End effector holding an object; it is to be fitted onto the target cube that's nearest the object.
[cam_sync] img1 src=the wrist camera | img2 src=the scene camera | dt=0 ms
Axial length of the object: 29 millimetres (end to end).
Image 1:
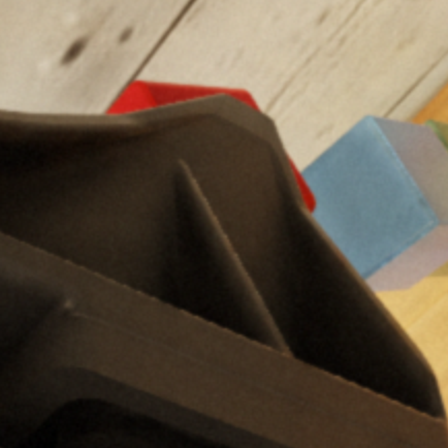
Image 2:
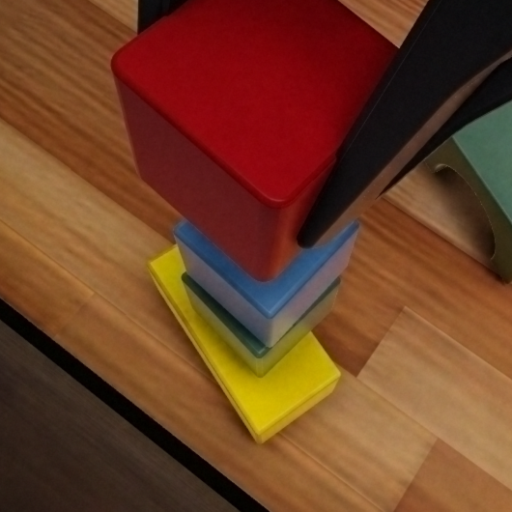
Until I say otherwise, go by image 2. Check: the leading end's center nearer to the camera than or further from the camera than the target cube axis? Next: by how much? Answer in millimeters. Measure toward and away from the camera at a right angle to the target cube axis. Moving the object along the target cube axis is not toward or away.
4 mm nearer

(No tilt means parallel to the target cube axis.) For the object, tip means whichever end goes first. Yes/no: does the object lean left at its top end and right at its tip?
no

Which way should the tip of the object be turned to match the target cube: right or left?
Right
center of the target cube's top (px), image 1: x=353, y=204
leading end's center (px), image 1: x=235, y=188
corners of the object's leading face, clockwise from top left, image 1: x=246, y=83, x=322, y=206, x=225, y=293, x=161, y=172
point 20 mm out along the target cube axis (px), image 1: x=299, y=201
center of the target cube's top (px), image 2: x=267, y=226
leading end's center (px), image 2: x=259, y=169
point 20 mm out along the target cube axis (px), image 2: x=267, y=186
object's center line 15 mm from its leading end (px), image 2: x=264, y=122
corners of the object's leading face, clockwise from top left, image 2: x=128, y=169, x=255, y=64, x=382, y=169, x=264, y=291
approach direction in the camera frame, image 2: [-0.09, 0.41, 0.91]
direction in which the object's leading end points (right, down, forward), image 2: [-0.16, 0.41, 0.90]
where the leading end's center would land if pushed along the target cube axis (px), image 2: x=261, y=245
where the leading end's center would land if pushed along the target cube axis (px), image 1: x=337, y=194

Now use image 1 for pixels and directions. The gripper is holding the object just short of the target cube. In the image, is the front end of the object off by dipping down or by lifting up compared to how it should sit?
up

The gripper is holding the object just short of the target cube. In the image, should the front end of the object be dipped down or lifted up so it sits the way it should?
down

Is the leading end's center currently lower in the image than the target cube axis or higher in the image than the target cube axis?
higher
